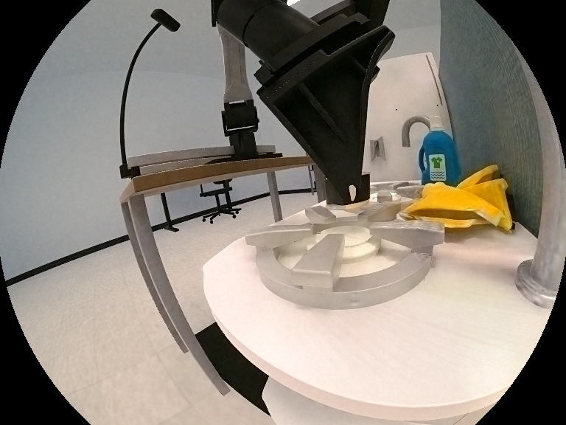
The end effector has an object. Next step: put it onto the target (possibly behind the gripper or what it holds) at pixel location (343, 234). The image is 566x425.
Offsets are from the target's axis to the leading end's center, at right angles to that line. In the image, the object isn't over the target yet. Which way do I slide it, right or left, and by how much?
Left, 5 mm
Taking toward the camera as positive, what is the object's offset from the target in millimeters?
-9 mm
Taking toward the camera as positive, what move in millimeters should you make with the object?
9 mm
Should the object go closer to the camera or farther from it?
Closer
